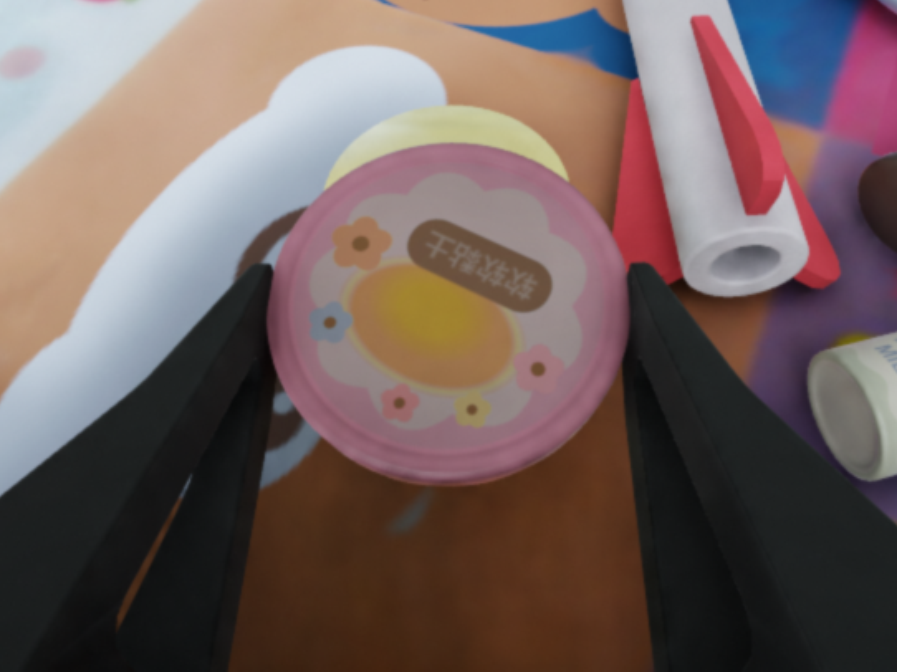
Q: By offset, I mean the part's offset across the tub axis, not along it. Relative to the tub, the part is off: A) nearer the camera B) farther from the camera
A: A
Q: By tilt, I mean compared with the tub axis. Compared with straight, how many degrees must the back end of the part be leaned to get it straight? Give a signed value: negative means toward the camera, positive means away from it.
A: +7°
